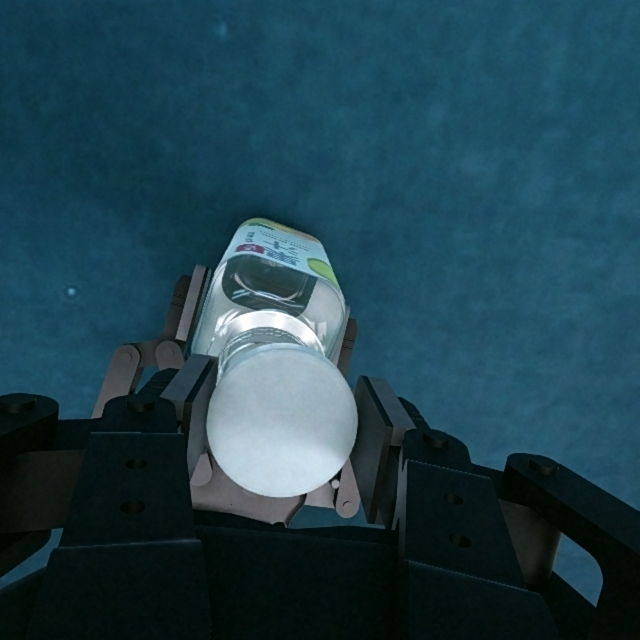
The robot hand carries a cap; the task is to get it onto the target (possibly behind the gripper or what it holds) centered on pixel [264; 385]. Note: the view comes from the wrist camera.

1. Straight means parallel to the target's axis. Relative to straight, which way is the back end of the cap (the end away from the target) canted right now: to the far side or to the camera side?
Camera side
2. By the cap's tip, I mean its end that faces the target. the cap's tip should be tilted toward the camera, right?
yes
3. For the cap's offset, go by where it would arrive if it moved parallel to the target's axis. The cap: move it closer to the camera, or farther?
Farther
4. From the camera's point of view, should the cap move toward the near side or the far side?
Toward the far side.
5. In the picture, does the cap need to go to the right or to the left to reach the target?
It needs to go to the left.
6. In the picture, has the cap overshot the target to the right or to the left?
It has overshot to the right.
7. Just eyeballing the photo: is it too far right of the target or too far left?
It's too far right.
